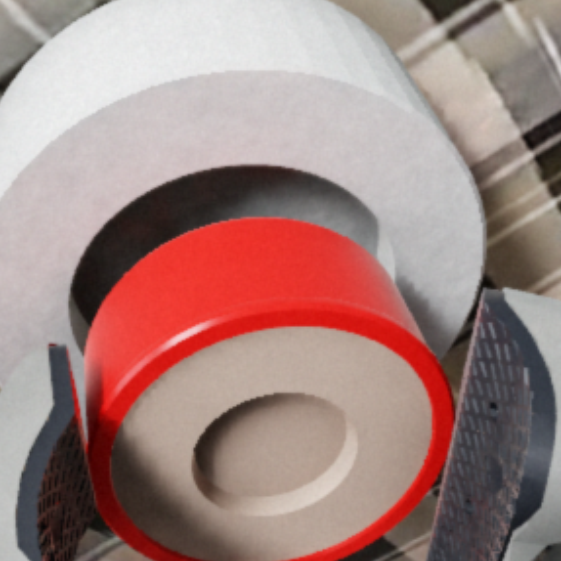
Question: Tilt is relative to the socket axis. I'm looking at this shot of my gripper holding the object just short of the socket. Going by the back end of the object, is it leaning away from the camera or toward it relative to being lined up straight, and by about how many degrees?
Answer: Toward the camera, 7°
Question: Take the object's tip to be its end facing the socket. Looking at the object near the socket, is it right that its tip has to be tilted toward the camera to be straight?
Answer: Yes
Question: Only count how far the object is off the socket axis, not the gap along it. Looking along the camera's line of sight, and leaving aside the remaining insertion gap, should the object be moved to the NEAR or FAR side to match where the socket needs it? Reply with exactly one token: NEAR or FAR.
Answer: NEAR
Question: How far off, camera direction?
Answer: 5.9 mm too far from the camera.
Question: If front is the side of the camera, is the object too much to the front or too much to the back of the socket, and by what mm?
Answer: Too much to the back, 5.9 mm.
